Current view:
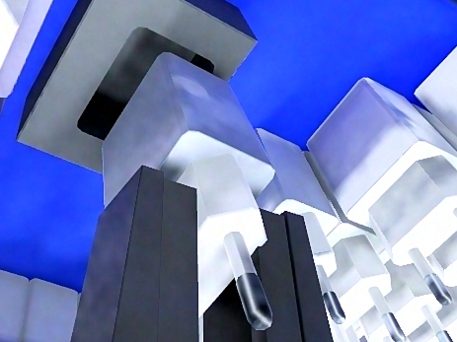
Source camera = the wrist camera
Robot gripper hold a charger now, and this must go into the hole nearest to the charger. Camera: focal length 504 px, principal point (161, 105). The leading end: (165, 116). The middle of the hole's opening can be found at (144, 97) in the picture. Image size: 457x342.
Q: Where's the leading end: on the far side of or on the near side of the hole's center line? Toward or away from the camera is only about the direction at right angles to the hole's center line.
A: Far side

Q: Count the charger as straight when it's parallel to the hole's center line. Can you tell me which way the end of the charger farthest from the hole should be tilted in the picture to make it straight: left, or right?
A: Left

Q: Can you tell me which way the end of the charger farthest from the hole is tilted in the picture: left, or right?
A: Right

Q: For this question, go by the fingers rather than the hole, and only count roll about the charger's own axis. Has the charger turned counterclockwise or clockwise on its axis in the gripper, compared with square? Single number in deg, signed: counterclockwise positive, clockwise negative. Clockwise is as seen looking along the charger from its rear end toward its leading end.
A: -5

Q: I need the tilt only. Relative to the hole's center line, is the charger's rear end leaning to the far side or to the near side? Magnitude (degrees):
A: Near side, 3°

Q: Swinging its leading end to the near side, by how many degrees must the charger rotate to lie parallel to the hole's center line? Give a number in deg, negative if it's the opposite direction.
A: 3

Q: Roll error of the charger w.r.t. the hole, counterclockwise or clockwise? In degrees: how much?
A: Clockwise, 1°

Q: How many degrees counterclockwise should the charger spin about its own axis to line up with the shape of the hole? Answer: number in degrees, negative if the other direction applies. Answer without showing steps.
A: 1

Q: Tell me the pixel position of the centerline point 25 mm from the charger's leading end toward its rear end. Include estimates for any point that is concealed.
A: (177, 165)

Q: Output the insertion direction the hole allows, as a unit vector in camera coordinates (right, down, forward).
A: [-0.09, -0.53, 0.84]

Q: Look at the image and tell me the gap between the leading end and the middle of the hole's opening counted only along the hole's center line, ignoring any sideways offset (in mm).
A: 9.8 mm

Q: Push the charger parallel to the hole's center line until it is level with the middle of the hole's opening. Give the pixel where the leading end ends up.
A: (162, 99)

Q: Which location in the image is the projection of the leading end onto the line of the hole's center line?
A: (146, 114)
